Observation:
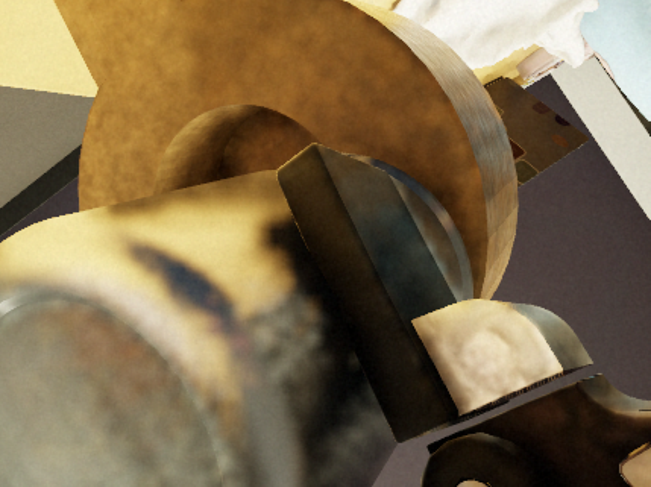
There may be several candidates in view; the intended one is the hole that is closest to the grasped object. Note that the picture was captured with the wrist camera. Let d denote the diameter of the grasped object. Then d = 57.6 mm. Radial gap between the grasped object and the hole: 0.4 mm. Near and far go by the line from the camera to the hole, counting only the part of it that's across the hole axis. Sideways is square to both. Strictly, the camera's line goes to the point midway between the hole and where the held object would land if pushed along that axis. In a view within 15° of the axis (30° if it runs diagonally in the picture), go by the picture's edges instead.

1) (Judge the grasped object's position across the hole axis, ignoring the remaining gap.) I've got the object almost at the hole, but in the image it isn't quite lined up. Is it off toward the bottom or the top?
bottom

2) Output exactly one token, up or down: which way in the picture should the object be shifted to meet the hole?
up

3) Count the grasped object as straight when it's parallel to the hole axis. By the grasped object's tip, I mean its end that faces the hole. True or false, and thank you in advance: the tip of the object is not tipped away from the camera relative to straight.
False

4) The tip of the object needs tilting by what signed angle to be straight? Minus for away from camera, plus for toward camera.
+4°

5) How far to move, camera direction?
17.6 mm away from the camera.

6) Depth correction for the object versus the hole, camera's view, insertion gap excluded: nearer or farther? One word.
farther

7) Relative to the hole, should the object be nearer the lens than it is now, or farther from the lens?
Farther
